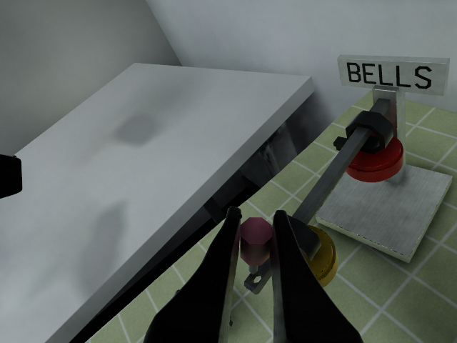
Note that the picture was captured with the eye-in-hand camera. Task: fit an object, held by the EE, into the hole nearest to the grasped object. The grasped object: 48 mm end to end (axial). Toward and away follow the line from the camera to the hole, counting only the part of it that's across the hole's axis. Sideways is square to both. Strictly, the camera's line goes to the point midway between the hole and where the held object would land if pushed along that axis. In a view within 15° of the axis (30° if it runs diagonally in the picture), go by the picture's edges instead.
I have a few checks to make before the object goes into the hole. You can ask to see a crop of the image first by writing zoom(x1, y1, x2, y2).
zoom(200, 230, 300, 330)
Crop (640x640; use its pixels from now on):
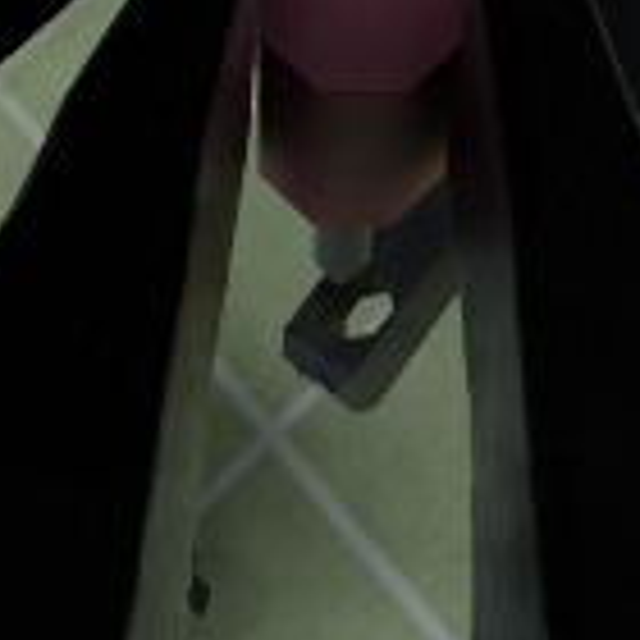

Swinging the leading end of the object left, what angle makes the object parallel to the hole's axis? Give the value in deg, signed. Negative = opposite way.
-16

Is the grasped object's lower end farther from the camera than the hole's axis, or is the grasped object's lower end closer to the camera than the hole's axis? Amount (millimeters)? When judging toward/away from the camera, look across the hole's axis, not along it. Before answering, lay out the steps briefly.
Leading end at [338, 272], hole at [355, 299]
Gap along the axis ≈ 4.6 mm
Pushed straight in, it lands at [355, 293]
Its miss has a component of 4.9 px farther from the camera
Scale that way ≈ 9.7 px/mm
Offset = 4.9 / 9.7 = 0.5 mm
=> farther, 0.5 mm

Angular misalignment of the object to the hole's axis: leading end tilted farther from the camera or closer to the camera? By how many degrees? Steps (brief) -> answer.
Leading end at [338, 272]
30 mm back along its center line: [351, 117]
If it were straight, that would be at [217, 116]
The difference has a component of 72.0 px closer to the camera
At about 10.31 px/mm, that's 72.0 / 10.31 = 7.0 mm
Its top leans asin(7.0 / 30) = 13° that way, so its leading end points farther from the camera
=> farther, 13 deg

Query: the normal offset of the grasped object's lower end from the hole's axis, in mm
0.6 mm
